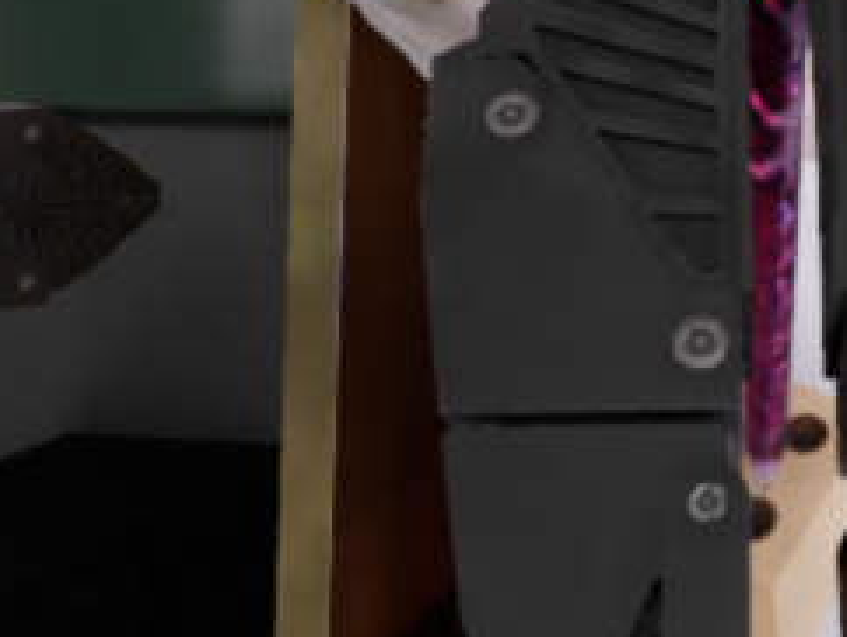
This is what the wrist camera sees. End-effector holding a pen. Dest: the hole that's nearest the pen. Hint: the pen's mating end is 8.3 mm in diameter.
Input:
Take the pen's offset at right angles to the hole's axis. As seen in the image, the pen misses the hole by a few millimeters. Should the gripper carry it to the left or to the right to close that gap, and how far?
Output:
To the left, 3.1 mm
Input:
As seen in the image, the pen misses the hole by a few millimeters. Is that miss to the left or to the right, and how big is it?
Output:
To the right, 3.1 mm
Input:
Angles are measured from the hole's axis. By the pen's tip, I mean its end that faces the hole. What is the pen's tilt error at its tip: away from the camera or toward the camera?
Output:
The tip is off by 3.1° away from the camera.
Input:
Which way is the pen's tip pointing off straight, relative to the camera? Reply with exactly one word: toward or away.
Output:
away
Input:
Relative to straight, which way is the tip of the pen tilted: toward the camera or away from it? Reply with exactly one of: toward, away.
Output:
away
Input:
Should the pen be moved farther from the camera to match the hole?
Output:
No
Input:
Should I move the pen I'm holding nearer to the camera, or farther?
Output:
I should move it nearer.
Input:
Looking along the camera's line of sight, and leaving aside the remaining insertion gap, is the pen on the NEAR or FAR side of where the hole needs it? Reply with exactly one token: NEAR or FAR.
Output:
FAR
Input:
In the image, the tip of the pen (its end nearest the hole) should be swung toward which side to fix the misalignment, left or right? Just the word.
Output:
right
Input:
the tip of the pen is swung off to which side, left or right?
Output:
left
